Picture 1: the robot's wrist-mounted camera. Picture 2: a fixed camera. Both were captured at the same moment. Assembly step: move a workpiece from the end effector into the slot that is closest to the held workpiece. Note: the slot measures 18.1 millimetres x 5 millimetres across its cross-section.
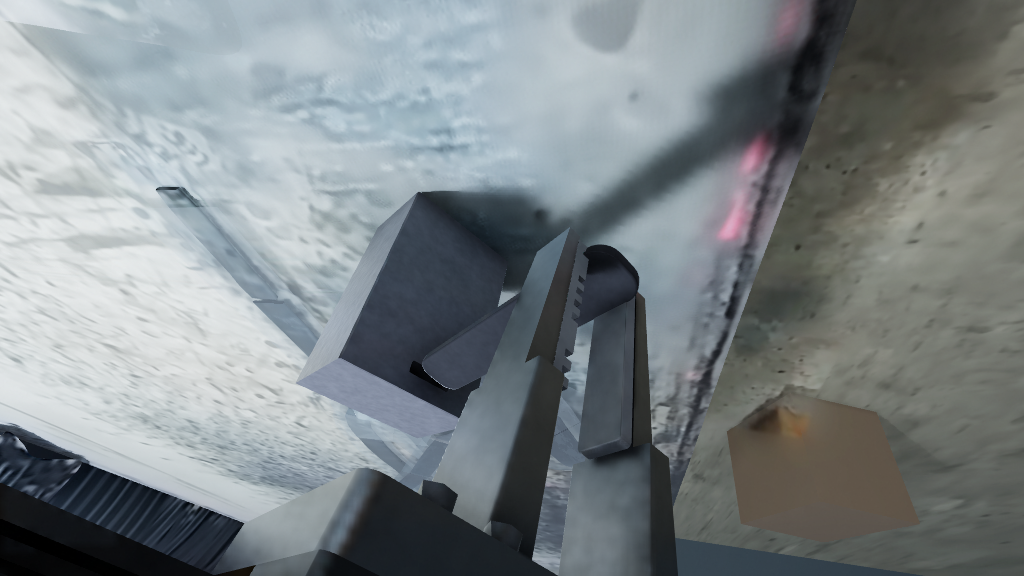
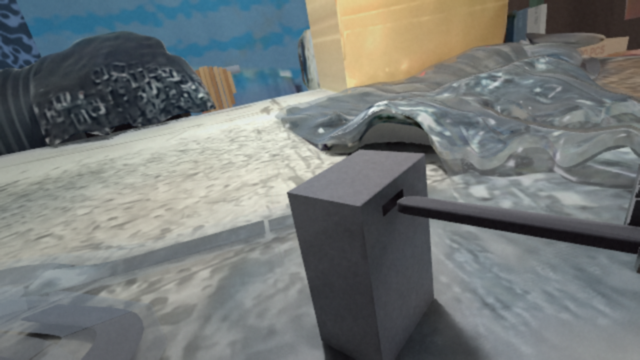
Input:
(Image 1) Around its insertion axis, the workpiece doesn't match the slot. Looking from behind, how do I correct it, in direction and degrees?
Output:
Counter-clockwise by 14°

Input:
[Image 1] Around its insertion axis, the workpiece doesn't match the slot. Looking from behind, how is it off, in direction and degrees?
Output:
Clockwise by 14°

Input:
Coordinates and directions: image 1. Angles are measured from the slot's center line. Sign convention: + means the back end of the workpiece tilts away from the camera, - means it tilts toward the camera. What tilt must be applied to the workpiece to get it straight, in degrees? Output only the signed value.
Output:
+2

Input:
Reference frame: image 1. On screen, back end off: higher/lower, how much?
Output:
Higher, 5°

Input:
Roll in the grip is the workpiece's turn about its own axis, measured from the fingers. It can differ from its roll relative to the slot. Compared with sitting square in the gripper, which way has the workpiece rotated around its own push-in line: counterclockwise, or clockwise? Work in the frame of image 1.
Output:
It has rotated clockwise, by 5 degrees.

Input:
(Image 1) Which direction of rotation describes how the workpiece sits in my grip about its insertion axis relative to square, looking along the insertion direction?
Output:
Clockwise
